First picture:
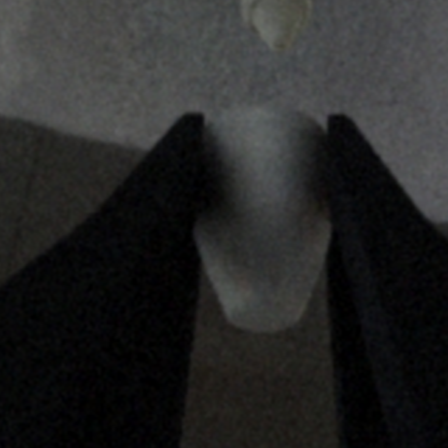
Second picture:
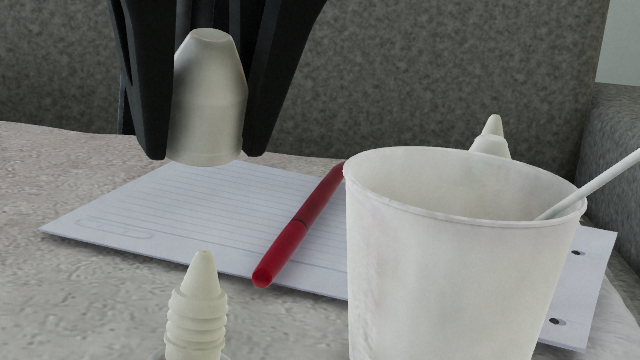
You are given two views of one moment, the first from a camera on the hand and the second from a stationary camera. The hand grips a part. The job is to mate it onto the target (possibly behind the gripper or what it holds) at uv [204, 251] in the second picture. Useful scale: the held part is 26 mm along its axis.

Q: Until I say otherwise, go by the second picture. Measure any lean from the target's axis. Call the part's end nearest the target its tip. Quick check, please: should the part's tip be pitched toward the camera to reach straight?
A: Yes

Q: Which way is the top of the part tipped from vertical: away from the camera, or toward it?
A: toward

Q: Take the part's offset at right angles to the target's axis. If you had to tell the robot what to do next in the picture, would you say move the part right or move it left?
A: I'd say move it right.

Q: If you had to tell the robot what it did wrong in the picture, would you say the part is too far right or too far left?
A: I'd say it's too far left.

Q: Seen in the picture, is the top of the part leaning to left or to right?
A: right
